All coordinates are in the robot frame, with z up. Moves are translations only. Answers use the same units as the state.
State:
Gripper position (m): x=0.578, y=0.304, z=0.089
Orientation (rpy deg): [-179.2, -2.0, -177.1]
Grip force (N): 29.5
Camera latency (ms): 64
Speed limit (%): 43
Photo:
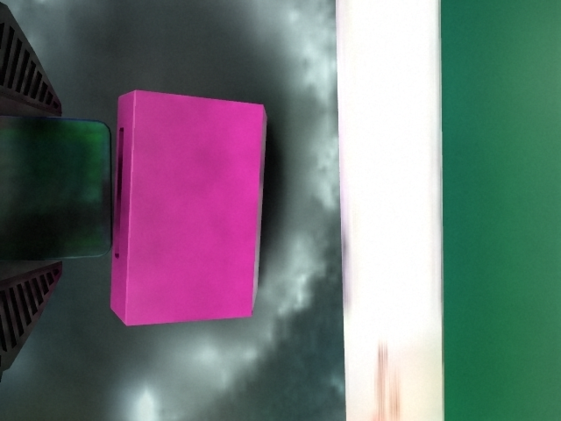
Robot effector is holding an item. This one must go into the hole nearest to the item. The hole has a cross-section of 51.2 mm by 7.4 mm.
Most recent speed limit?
43%
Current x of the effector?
0.578 m
